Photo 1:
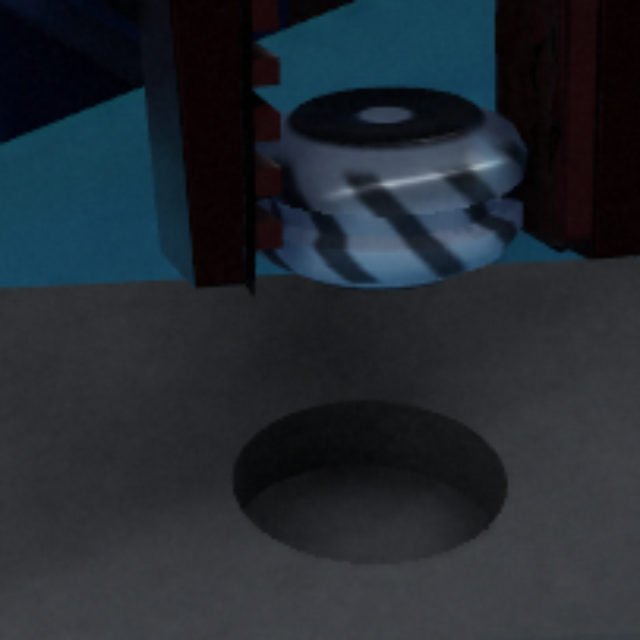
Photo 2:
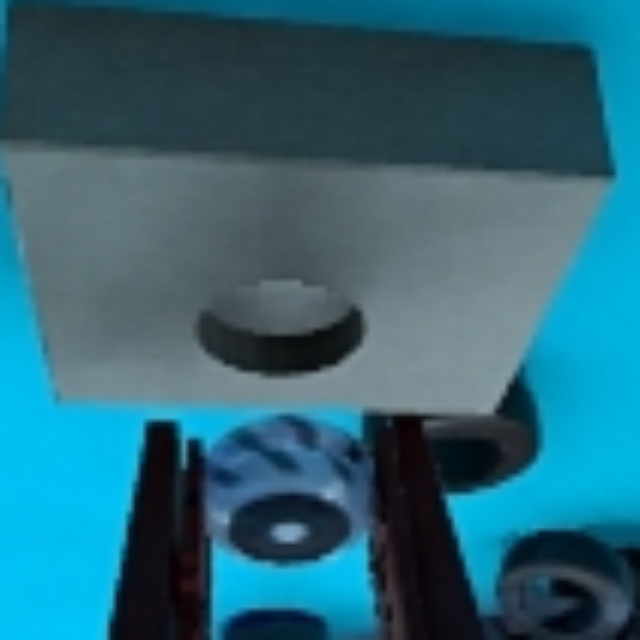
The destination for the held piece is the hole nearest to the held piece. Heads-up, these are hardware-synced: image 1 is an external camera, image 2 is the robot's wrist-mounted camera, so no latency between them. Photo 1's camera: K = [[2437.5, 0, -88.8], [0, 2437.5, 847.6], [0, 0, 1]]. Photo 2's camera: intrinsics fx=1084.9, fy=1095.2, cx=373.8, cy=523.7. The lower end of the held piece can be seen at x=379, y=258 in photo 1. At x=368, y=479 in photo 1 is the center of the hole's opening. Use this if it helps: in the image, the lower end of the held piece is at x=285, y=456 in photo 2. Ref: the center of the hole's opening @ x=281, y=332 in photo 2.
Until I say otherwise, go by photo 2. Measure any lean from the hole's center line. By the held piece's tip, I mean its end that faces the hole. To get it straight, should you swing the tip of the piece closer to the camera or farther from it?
closer
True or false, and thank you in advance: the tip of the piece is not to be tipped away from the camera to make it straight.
True
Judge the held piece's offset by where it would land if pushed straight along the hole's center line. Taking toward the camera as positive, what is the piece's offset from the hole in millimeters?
3 mm
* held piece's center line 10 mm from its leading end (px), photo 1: x=384, y=138
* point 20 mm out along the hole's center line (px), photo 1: x=384, y=281
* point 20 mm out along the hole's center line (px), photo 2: x=285, y=461
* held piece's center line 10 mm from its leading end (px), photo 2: x=288, y=519
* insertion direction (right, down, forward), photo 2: [-0.06, -0.92, 0.38]
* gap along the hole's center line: 21 mm
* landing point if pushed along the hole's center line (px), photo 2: x=282, y=322
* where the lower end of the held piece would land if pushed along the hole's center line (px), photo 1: x=364, y=462
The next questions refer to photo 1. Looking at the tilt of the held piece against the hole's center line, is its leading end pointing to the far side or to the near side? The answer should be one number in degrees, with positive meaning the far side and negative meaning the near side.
-12
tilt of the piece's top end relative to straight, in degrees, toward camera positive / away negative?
-12°
